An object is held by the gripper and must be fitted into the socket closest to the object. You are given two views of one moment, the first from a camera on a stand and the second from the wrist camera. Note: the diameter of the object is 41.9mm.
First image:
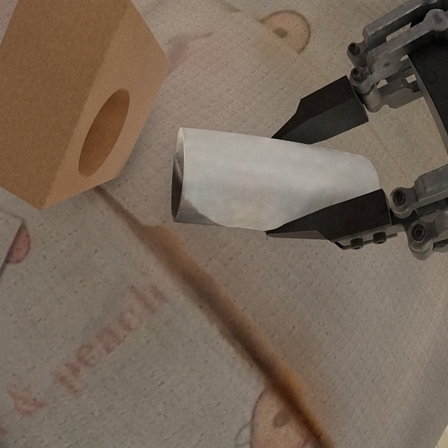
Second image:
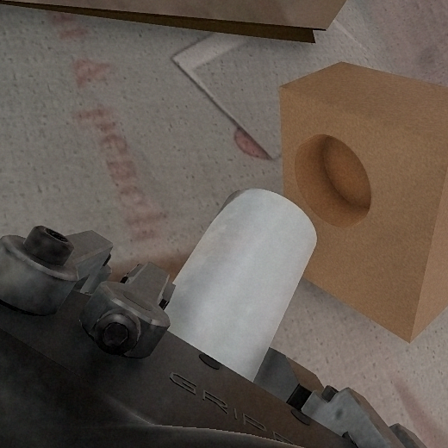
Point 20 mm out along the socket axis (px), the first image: (145,154)
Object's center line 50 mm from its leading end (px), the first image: (279,185)
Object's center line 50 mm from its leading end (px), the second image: (215,323)
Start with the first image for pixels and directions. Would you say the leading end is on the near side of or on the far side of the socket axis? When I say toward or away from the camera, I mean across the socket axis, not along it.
Far side
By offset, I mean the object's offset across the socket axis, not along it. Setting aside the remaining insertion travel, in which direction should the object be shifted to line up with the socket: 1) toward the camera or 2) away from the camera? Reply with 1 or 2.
1
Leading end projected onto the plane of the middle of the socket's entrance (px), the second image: (326,191)
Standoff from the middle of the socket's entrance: 36 mm
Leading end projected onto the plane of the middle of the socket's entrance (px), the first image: (107,138)
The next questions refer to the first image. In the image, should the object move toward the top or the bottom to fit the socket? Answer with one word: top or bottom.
top
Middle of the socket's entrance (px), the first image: (105,134)
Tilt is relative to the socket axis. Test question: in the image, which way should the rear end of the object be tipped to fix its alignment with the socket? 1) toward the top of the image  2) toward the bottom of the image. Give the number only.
2
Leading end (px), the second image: (269,225)
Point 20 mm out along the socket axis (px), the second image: (299,201)
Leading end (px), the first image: (177,174)
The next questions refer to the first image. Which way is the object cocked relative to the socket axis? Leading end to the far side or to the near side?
Near side
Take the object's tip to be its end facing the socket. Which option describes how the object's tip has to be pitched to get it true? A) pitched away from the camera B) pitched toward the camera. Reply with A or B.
A
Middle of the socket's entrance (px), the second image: (330,183)
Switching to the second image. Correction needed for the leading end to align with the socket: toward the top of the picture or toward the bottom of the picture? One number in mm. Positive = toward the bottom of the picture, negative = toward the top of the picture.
-2
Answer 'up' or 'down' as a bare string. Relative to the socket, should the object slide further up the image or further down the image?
up
